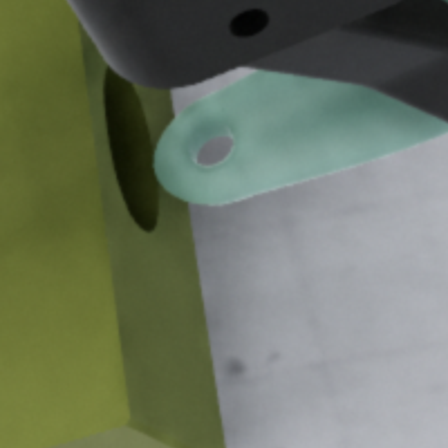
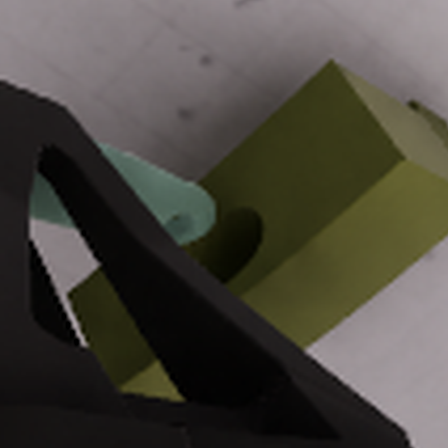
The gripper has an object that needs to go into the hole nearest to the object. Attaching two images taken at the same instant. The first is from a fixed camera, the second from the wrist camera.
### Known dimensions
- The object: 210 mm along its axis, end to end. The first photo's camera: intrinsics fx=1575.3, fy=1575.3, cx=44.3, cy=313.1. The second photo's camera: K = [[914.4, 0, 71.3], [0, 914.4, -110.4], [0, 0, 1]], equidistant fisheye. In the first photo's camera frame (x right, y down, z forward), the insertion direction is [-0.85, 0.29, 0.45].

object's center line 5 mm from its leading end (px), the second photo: (188, 219)
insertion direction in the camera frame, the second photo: [0.68, 0.43, 0.59]
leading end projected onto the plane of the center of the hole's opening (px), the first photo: (155, 174)

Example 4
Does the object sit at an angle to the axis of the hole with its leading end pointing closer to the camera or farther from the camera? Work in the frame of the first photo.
closer

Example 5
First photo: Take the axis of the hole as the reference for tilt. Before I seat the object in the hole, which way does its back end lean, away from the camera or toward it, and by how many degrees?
Away from the camera, by 12 degrees.
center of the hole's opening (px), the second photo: (215, 254)
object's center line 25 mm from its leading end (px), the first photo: (343, 98)

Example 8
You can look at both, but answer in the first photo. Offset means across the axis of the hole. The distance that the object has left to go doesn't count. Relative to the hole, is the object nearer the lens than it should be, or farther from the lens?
Farther
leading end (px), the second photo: (208, 225)
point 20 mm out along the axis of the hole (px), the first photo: (278, 90)
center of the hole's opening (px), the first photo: (131, 146)
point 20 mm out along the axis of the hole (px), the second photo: (147, 237)
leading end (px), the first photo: (156, 174)

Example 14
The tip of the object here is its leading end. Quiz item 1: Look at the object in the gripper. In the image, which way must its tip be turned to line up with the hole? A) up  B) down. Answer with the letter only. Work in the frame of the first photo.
A

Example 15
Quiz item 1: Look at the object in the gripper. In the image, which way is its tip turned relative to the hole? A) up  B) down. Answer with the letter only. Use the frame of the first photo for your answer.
B

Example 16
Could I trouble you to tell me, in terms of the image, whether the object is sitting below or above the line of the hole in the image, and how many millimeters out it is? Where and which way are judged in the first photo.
Below, 4.3 mm

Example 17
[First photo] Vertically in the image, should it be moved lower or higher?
Higher
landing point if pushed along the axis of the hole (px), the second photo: (208, 225)
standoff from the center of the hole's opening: 0.1 mm

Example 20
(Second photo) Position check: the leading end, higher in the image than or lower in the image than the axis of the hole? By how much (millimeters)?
higher, 5.0 mm

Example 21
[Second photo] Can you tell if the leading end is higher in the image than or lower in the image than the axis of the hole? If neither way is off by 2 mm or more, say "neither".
higher
